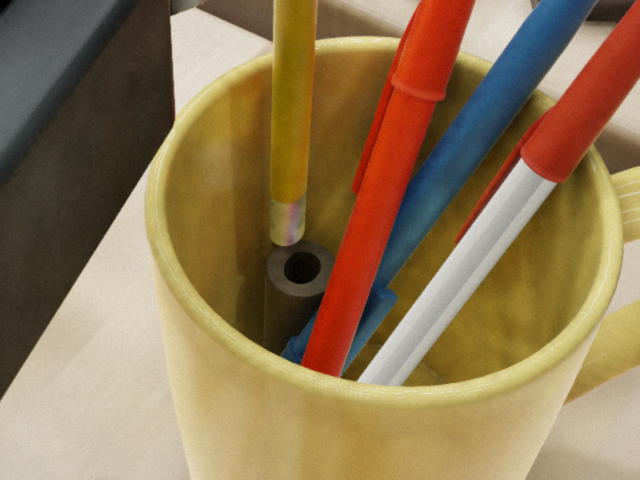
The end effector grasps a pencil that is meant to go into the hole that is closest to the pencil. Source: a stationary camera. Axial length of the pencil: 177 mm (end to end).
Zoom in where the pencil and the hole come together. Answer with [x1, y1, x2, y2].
[200, 140, 370, 310]
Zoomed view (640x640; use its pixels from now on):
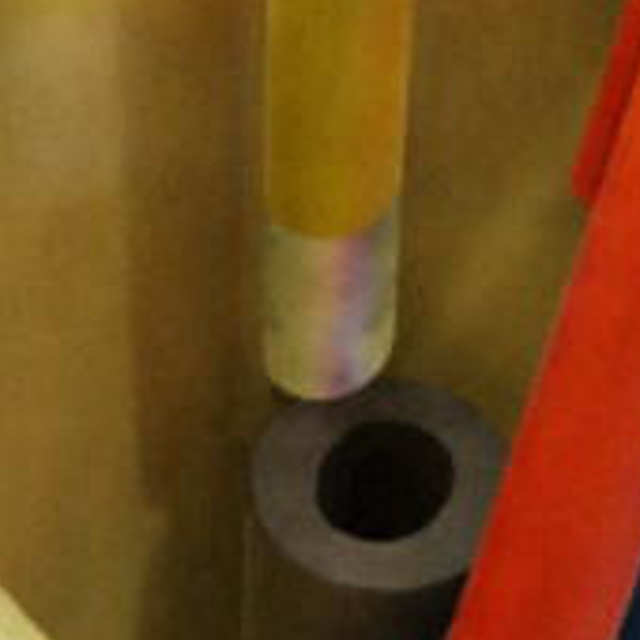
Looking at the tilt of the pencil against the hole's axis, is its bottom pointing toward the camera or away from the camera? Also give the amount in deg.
0°
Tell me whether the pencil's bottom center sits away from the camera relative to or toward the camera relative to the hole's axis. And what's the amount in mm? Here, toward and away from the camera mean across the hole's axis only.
0 mm
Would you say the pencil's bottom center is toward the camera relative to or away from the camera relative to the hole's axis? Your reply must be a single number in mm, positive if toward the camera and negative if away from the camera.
0
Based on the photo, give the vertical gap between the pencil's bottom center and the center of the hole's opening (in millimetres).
12 mm
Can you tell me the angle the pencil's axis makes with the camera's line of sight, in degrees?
40°
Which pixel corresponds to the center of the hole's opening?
(385, 481)
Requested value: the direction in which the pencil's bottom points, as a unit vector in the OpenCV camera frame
[-0.05, 0.63, 0.77]
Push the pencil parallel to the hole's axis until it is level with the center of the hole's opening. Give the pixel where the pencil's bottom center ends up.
(319, 475)
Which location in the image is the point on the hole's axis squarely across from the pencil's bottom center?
(394, 359)
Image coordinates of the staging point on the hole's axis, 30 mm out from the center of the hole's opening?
(410, 146)
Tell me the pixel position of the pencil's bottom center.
(326, 353)
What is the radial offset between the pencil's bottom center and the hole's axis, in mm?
4 mm
